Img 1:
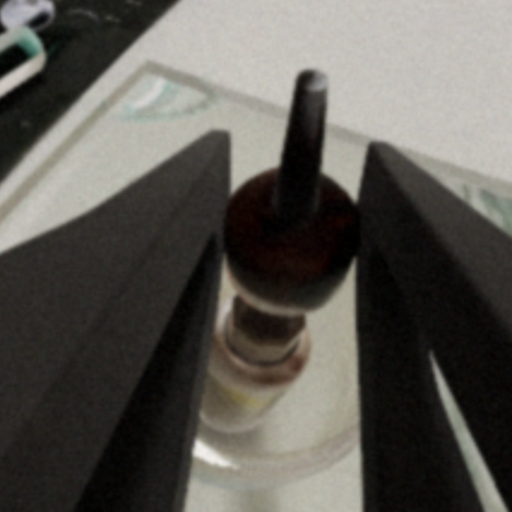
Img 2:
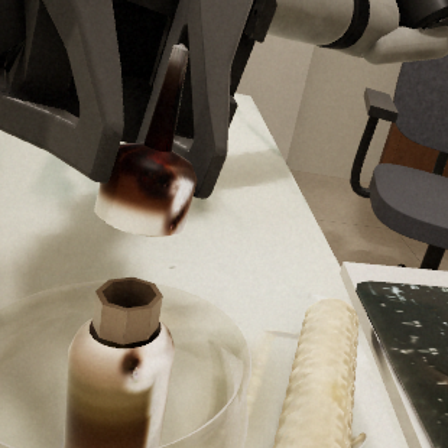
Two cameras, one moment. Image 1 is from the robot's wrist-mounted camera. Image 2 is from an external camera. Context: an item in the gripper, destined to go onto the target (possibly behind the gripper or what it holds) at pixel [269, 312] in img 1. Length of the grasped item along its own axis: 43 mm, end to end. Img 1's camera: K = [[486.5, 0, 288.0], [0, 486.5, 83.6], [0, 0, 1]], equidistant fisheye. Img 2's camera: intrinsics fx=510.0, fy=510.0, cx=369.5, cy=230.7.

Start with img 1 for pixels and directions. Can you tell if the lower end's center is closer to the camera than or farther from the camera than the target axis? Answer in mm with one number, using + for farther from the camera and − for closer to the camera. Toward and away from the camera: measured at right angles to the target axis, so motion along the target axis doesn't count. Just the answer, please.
-0.2
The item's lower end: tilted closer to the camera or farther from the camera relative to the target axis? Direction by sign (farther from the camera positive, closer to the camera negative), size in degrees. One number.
7
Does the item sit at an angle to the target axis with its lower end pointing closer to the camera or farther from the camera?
farther
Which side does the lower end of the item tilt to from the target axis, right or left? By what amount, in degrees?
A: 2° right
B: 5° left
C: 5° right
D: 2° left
C
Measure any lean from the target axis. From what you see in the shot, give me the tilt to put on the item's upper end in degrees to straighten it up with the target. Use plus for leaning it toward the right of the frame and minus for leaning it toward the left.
5°
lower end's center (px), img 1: (286,263)
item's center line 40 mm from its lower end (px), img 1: (310,95)
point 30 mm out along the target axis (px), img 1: (299,233)
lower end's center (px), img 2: (140,222)
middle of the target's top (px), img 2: (129,293)
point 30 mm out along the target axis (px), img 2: (143,188)
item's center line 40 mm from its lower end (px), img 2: (179,58)
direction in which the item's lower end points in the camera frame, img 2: [-0.33, 0.91, 0.25]
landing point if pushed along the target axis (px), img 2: (131,293)
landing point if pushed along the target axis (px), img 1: (267,312)
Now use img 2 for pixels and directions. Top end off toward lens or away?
away
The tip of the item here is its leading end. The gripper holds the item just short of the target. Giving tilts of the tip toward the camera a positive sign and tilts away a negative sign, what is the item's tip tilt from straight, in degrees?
+7°
